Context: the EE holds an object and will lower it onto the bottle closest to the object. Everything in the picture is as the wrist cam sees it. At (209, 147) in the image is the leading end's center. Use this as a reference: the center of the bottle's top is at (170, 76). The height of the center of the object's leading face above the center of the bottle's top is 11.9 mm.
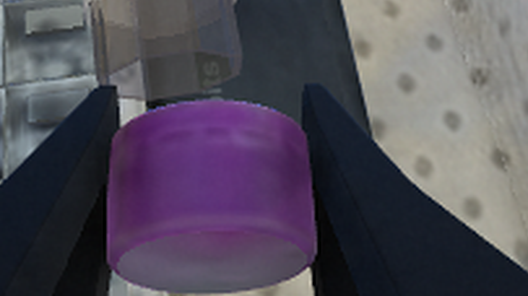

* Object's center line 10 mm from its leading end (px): (211, 213)
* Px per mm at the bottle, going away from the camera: 1.9
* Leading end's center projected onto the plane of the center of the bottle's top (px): (197, 72)
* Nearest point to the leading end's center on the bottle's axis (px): (181, 151)
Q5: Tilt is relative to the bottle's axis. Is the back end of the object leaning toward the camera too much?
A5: Yes
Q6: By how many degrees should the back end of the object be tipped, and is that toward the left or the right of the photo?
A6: 7°, toward the right.
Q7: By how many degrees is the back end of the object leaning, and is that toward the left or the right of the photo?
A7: 7°, toward the left.
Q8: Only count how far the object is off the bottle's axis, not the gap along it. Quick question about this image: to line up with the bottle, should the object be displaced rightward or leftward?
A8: It should be displaced leftward.
